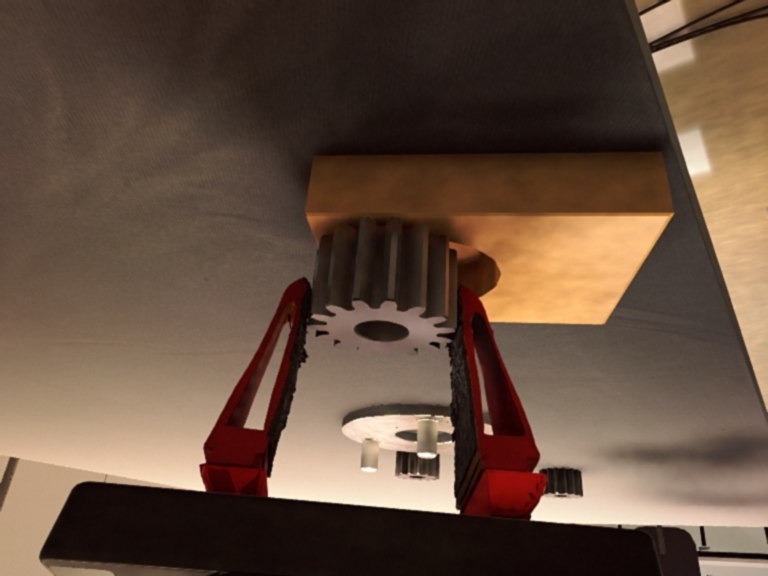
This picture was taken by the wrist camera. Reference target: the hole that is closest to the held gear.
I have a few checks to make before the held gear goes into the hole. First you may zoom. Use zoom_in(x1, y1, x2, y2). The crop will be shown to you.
zoom_in(180, 0, 650, 470)
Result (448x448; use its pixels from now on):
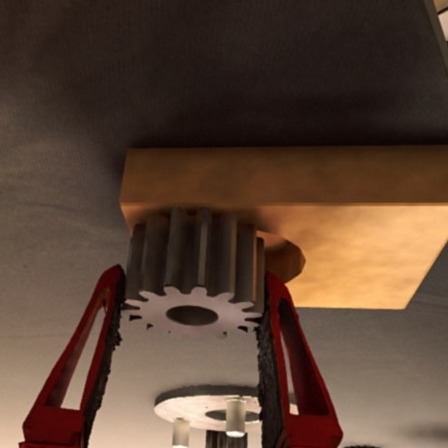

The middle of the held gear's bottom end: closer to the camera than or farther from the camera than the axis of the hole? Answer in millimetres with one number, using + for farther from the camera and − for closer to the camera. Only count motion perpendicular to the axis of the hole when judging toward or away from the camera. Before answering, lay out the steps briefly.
Leading end at (197, 242), hole at (239, 263)
Gap along the axis ≈ 0.6 mm
Pushed straight in, it lands at (197, 240)
Its miss has a component of 20.2 px closer to the camera
Scale that way ≈ 1.48 px/mm
Offset = 20.2 / 1.48 = 13.6 mm
So: -13.6

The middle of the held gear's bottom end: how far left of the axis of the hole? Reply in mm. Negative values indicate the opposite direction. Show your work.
Leading end at (197, 242), hole at (239, 263)
Gap along the axis ≈ 0.6 mm
Pushed straight in, it lands at (197, 240)
Its miss has a component of 43.5 px left
Scale that way ≈ 3.03 px/mm
Offset = 43.5 / 3.03 = 14.4 mm
So: 14.4
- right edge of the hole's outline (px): (304, 266)
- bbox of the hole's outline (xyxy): [175, 229, 305, 290]
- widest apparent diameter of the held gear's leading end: 133 px
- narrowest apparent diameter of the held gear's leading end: 67 px
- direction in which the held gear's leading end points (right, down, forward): [0.06, -0.89, 0.45]
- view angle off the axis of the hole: 62°
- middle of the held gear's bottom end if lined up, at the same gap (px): (239, 264)
